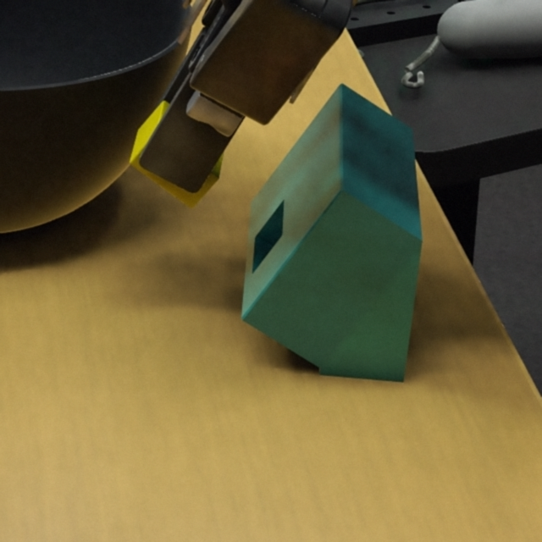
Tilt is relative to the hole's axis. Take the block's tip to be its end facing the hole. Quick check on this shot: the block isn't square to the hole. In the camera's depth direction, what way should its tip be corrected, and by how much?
Toward the camera, 2°

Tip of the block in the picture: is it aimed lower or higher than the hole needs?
lower

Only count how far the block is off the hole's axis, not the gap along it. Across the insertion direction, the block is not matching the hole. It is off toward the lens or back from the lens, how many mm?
Back from the lens, 4.7 mm.

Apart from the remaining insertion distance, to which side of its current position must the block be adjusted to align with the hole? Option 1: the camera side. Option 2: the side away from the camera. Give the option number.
1

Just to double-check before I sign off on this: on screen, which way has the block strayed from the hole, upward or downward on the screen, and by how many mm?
Upward, 6.2 mm
